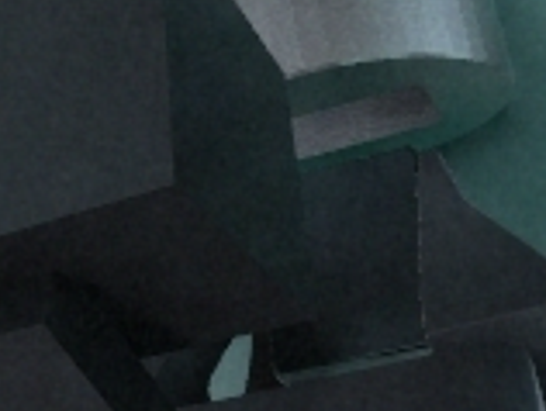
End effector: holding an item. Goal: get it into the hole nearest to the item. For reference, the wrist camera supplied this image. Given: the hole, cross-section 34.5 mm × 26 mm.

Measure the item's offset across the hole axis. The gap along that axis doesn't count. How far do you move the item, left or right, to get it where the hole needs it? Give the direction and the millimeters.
2 mm right

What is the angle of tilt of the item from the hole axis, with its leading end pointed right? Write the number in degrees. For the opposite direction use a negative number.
+2.8

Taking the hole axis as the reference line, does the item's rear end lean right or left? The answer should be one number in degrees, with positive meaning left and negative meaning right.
+2.8

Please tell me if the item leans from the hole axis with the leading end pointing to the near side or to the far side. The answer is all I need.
far side

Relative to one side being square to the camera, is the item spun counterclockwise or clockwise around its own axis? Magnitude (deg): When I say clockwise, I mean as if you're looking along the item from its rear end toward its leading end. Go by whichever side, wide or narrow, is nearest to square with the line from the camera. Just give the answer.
13.2° counterclockwise

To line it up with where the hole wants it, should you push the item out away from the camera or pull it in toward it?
Pull in
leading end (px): (349,184)
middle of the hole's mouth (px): (347,126)
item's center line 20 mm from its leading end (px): (362,277)
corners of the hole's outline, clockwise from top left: (239,134), (420,83), (446,120), (285,163)
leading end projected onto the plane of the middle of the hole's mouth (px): (341,148)
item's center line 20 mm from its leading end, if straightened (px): (368,280)
